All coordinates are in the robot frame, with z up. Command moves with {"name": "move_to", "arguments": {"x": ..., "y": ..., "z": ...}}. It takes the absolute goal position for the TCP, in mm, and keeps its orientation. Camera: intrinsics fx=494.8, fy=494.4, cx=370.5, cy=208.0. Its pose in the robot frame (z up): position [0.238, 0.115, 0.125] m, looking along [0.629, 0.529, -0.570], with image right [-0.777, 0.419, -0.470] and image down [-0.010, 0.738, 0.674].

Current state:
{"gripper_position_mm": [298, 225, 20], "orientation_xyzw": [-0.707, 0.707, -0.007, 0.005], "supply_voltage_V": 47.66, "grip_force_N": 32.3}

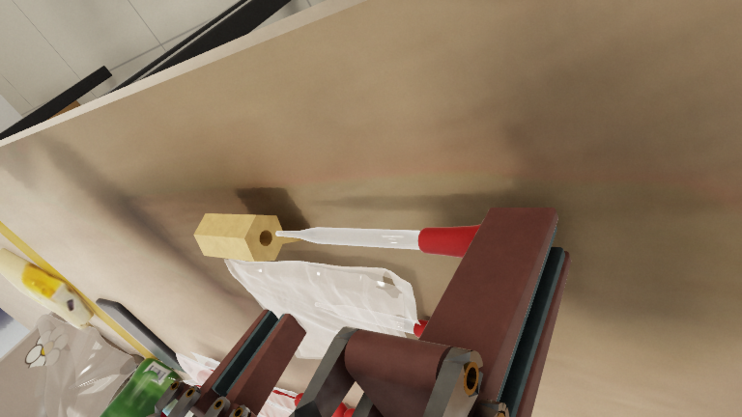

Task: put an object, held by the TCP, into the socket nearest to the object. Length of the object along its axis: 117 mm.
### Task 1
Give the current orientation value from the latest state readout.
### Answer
[-0.707, 0.707, -0.007, 0.005]

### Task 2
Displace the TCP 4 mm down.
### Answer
{"name": "move_to", "arguments": {"x": 298, "y": 225, "z": 16}}

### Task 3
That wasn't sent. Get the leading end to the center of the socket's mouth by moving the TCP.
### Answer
{"name": "move_to", "arguments": {"x": 308, "y": 228, "z": 21}}
